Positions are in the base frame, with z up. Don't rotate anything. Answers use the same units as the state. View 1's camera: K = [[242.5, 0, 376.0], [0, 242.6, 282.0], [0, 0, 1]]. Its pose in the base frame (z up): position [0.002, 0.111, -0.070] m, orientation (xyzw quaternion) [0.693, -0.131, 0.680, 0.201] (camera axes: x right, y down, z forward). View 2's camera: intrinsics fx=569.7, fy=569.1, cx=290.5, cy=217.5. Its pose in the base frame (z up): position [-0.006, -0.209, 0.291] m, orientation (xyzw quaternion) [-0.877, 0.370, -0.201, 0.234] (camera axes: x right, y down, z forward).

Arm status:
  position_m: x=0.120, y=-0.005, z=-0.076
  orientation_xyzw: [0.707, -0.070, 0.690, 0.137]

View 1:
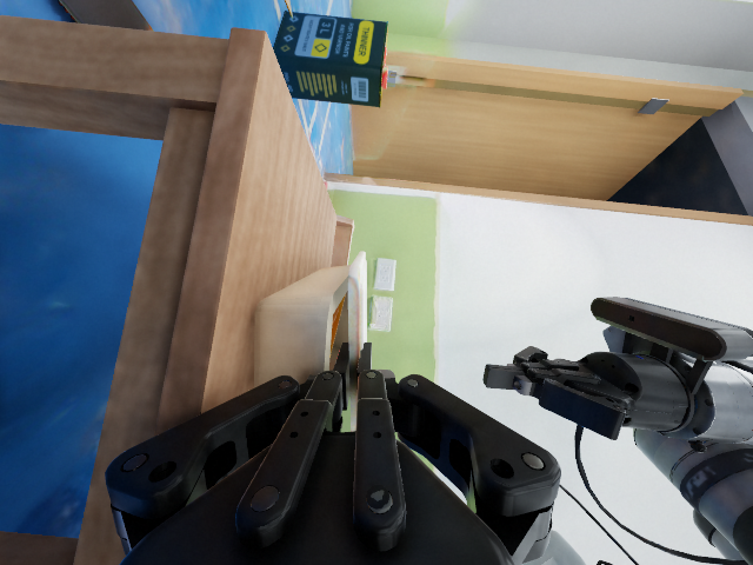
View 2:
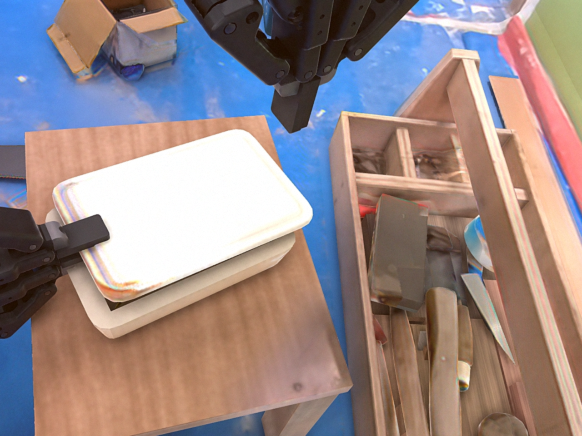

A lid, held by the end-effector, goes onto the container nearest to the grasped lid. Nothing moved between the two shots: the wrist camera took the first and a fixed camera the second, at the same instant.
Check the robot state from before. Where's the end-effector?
x=0.120, y=-0.005, z=-0.076
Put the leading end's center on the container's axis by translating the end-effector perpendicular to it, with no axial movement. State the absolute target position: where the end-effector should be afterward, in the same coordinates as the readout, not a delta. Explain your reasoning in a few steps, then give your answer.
Now at x=0.120, y=-0.005, z=-0.076
Move by x=-0.017, y=-0.005, z=0.000
x: 0.120 - 0.017 = 0.103
y: -0.005 - 0.005 = -0.010
z: -0.076 + 0.000 = -0.076
=> x=0.103, y=-0.010, z=-0.076
